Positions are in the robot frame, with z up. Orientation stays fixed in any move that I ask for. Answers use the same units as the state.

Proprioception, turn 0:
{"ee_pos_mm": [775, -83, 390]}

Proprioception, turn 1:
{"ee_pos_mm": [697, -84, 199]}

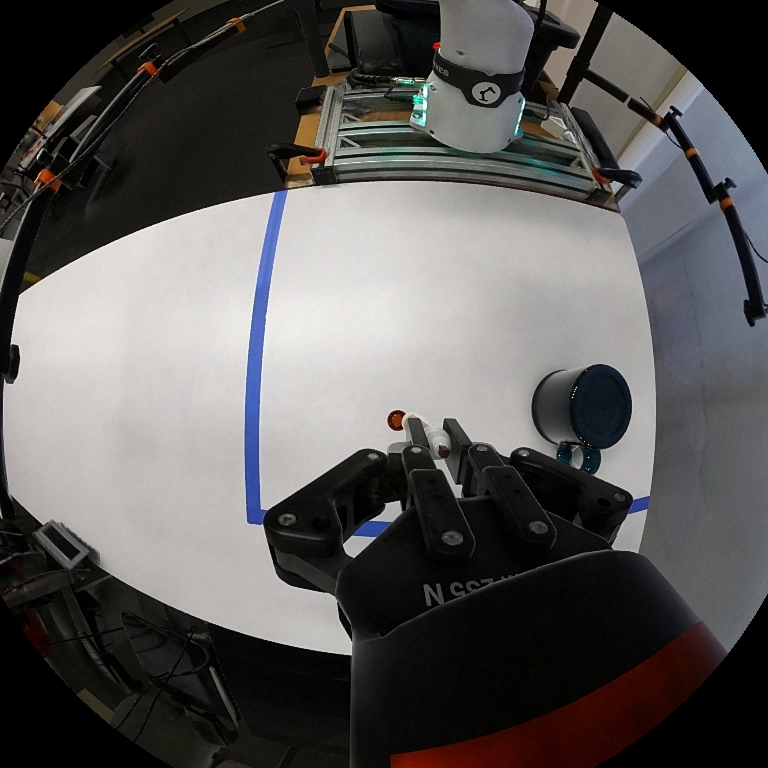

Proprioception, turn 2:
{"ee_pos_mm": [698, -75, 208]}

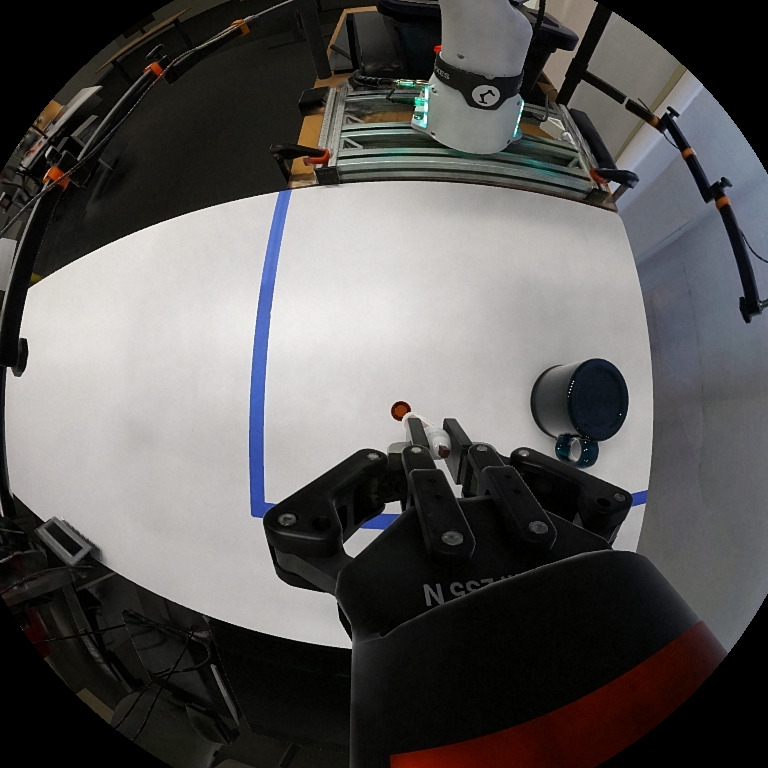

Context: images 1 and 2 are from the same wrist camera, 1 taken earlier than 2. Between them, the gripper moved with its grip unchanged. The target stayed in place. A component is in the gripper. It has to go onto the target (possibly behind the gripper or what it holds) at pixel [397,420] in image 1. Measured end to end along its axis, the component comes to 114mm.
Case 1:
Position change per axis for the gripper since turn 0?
[-77, 8, -182]
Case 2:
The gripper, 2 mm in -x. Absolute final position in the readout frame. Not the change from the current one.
[696, -75, 208]
